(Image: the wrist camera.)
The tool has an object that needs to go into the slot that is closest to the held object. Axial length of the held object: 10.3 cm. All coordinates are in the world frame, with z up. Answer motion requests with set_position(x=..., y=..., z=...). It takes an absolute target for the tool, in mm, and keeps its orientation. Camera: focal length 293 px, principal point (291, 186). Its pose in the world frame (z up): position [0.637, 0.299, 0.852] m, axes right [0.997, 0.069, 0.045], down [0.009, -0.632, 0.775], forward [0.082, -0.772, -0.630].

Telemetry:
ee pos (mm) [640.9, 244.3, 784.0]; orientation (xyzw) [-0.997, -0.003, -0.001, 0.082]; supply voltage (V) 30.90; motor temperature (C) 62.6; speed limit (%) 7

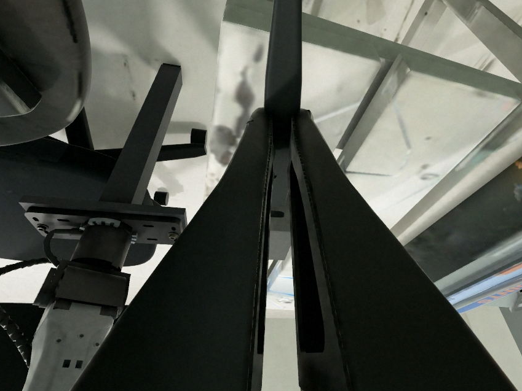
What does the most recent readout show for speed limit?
7%
